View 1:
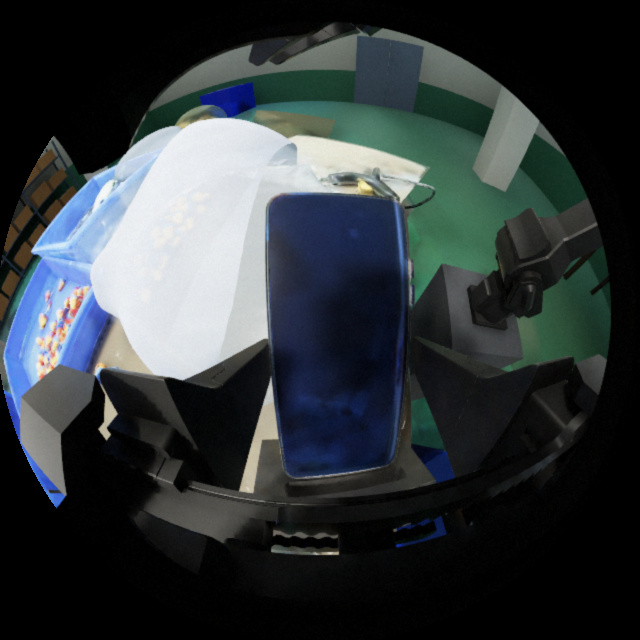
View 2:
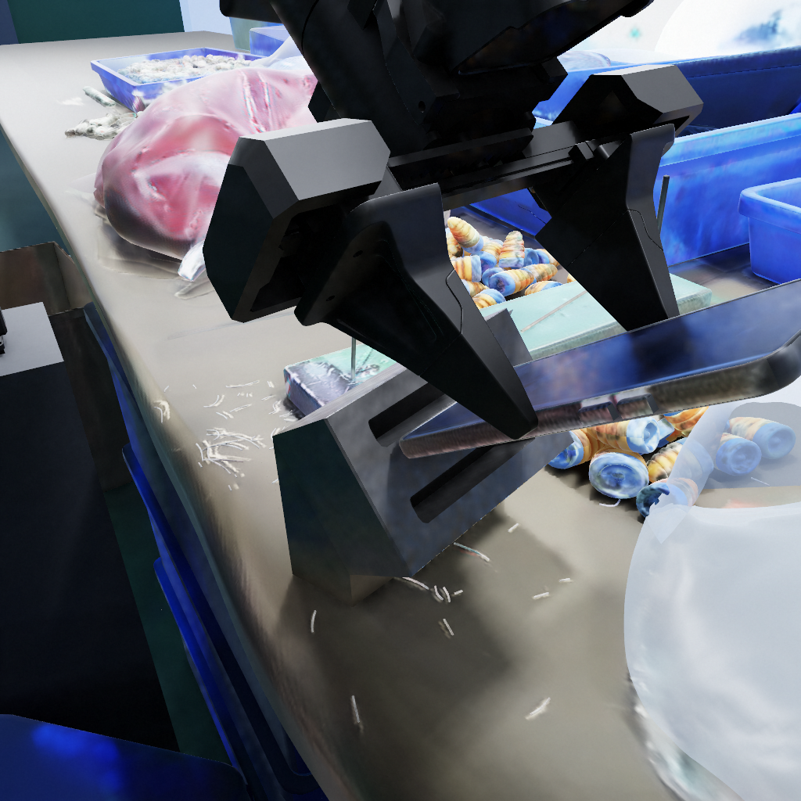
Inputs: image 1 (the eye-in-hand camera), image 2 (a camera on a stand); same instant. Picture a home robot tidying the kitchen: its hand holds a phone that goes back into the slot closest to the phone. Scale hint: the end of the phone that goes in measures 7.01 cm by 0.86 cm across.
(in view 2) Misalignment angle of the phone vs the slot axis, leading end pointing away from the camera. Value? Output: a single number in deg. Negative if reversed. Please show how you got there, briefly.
Leading end at (455, 412)
50 mm back along its center line: (537, 391)
If it were straight, that would be at (538, 390)
The difference has a component of 1.0 px towards the camera
At about 2.05 px/mm, that's 1.0 / 2.05 = 0.5 mm
Its back end leans asin(0.5 / 50) = 1° that way, so its leading end points away from the camera
Final answer: 1
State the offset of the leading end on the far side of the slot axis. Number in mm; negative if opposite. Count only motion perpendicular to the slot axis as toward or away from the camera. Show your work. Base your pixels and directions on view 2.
View 2: leading end at (455, 412), slot at (439, 393)
View 1: leading end at (341, 471), slot at (347, 483)
Let g be the gap along the axis, d the offset away from view 2's camera, and s the offset downward in view 2
s ≈ 9.4 mm
In view 2 it looks 3.6 mm out along the axis: 0.6 g + 0.8 d - 0.02 s = 3.6
In view 1 it looks -4.0 mm across the axis (right is positive): -1.0 d = -4.0
Solving: g = 1.0 mm, d = 4.0 mm
Final answer: 4.0
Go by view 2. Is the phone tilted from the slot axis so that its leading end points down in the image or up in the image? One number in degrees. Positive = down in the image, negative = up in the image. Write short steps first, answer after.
Leading end at (455, 412)
50 mm back along its center line: (537, 391)
If it were straight, that would be at (538, 390)
The difference has a component of 1.1 px down in the image
At about 2.81 px/mm, that's 1.1 / 2.81 = 0.4 mm
Its back end leans asin(0.4 / 50) = 0° that way
Final answer: 0
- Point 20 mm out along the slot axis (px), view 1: (348, 460)
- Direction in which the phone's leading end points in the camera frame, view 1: [0.03, 0.99, 0.12]
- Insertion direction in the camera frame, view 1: [0.04, 0.99, 0.12]
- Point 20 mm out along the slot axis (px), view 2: (469, 383)
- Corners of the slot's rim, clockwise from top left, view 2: (366, 421), (490, 342), (503, 368), (381, 450)
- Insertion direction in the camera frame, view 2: [-0.53, 0.17, 0.83]
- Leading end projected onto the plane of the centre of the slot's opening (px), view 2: (453, 412)
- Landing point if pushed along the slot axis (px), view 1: (341, 472)
